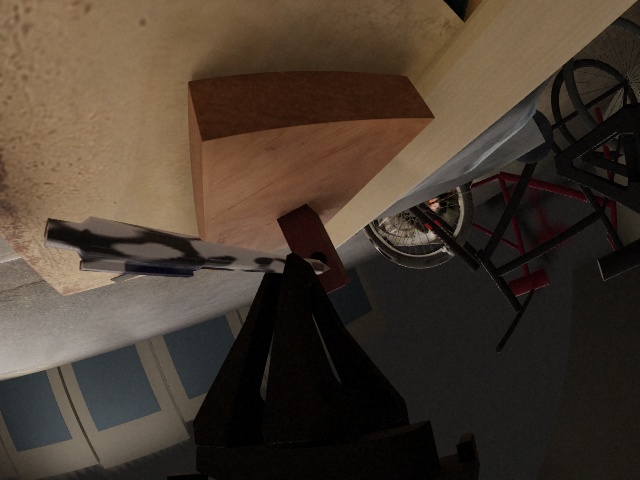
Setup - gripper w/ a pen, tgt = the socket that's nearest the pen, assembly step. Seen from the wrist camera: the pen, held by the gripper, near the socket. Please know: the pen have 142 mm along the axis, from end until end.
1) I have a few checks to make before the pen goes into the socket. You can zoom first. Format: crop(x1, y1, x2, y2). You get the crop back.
crop(260, 220, 360, 320)
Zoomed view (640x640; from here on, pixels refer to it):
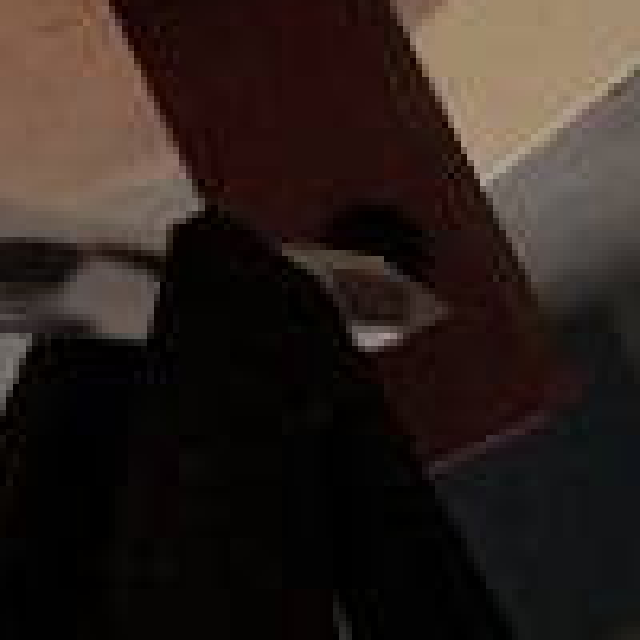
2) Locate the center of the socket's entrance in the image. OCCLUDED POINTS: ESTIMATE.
(370, 258)
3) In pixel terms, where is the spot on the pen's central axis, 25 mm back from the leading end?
(315, 298)
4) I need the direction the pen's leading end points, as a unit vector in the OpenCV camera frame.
[0.43, 0.13, 0.89]
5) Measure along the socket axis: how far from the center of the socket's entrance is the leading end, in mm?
Hard to tell when looking along the axis: roughly 0 to 13 mm. A look from the side would help.
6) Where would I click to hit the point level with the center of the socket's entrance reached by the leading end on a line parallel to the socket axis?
(448, 311)
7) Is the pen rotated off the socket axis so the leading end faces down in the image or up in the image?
Down
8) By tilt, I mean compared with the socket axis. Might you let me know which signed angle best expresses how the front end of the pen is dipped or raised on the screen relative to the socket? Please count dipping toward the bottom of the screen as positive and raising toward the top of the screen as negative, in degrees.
+2°
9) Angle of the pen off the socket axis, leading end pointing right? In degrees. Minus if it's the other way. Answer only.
15
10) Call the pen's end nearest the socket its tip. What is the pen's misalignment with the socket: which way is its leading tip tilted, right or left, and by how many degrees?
Right, 15 degrees
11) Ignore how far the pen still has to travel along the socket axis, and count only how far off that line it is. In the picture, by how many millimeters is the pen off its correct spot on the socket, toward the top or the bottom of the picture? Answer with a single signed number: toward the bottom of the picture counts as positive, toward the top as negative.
+5.0 mm
